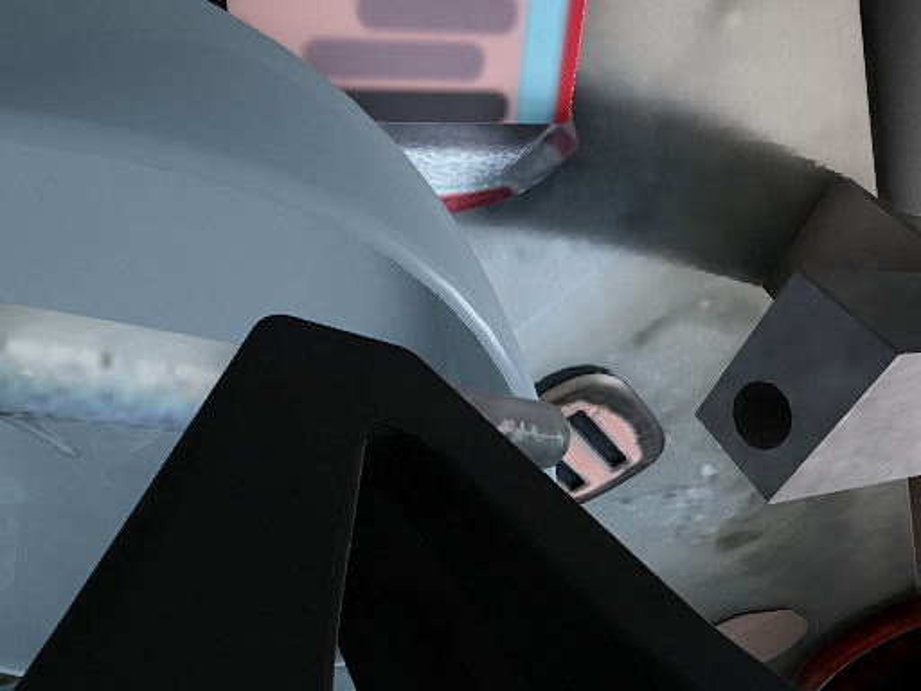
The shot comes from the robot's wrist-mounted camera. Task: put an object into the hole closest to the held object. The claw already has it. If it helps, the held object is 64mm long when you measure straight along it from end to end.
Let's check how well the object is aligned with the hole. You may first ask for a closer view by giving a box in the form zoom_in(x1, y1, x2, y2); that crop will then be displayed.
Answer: zoom_in(320, 171, 840, 691)
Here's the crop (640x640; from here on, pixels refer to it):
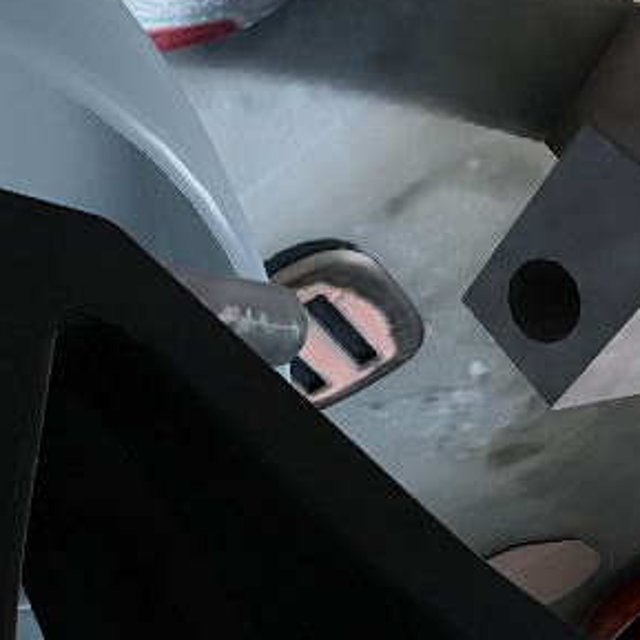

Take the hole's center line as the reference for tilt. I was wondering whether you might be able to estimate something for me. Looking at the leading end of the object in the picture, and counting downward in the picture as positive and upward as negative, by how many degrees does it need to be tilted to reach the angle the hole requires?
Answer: -10°

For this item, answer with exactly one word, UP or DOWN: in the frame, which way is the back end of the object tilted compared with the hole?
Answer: UP

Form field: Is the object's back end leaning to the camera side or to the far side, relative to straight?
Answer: The back end leans 11° to the camera side.
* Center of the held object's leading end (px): (286, 327)
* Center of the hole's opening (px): (542, 300)
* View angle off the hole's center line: 39°
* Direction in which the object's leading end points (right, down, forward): [0.78, 0.18, 0.59]
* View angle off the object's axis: 45°
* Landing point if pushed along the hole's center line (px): (542, 301)
